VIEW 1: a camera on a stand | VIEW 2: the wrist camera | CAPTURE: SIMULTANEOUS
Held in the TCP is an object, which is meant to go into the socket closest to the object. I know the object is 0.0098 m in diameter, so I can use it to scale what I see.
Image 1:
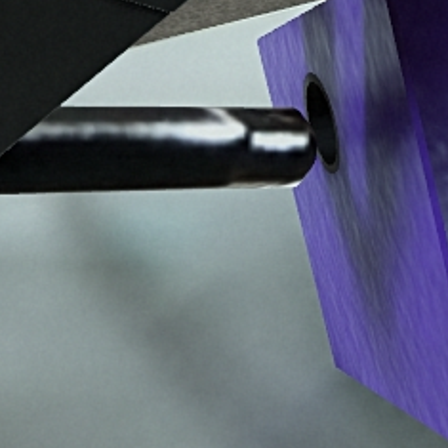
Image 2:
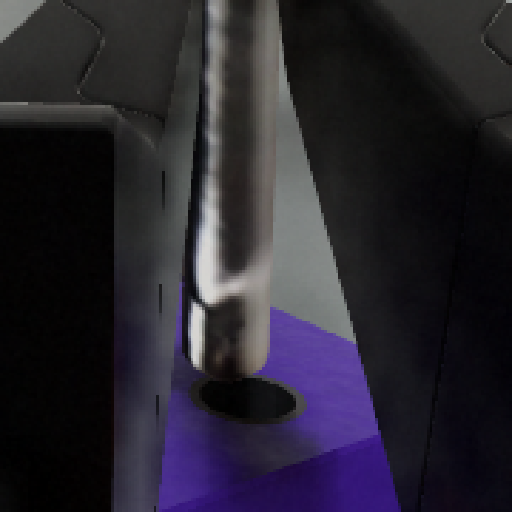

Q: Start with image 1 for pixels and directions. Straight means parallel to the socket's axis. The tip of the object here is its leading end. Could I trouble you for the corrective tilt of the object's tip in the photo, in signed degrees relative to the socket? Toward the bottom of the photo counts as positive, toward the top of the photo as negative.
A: -13°
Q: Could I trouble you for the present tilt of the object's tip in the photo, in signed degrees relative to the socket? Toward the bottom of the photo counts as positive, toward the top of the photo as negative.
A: +13°
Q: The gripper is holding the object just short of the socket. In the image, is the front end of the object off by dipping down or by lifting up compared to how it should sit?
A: down
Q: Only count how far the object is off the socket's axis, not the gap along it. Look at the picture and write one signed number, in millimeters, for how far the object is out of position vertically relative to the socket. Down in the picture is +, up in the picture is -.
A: +2.4 mm
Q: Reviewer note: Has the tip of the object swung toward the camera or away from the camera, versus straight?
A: The tip has swung 12° away from the camera.
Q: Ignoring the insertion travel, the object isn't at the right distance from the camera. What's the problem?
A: It's too close to the camera.
